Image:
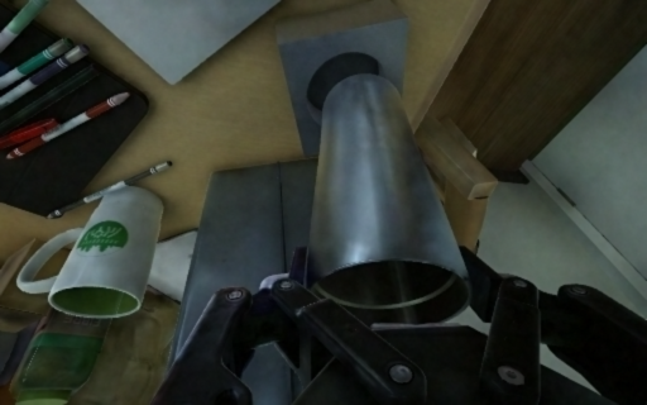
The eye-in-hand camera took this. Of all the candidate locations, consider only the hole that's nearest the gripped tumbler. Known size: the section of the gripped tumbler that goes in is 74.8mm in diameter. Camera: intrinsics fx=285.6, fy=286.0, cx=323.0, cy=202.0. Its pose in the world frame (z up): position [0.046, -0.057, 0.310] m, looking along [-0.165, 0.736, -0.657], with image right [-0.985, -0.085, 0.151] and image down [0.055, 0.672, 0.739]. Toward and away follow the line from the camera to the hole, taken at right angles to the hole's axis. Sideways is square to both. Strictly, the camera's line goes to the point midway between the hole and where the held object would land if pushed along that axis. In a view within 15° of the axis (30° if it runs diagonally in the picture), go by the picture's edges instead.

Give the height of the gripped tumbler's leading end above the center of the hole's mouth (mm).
14.3 mm

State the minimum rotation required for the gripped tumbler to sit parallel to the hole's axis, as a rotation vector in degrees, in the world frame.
[-2, -11, 0]

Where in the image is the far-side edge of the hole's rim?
(361, 127)

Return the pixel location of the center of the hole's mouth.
(348, 96)

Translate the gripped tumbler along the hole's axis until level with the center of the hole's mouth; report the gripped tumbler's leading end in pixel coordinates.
(358, 105)

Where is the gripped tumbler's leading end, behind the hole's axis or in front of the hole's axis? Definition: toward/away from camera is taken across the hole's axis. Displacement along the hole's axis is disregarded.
Behind

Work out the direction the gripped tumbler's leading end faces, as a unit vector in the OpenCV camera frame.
[0.03, -0.71, 0.70]

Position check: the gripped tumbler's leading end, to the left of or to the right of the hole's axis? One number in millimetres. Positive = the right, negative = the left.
+5.6

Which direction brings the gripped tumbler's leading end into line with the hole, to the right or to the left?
Left

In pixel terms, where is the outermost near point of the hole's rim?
(331, 58)

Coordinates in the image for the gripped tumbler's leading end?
(361, 112)

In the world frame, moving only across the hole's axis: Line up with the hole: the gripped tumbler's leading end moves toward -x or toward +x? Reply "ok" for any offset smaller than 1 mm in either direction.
+x

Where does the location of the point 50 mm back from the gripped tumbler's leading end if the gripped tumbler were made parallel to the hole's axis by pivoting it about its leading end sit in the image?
(376, 144)

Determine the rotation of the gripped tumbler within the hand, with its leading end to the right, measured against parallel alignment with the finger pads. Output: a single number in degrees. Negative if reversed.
+2

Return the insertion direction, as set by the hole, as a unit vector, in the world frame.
[0.00, 0.00, -1.00]

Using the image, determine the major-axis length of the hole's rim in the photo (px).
87 px

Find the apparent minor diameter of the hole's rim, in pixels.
75 px

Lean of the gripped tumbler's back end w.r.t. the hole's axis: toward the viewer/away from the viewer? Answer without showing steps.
Toward

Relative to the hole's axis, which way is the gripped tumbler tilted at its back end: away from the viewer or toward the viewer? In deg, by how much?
Toward, 7°

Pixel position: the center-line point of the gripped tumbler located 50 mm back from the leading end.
(365, 142)
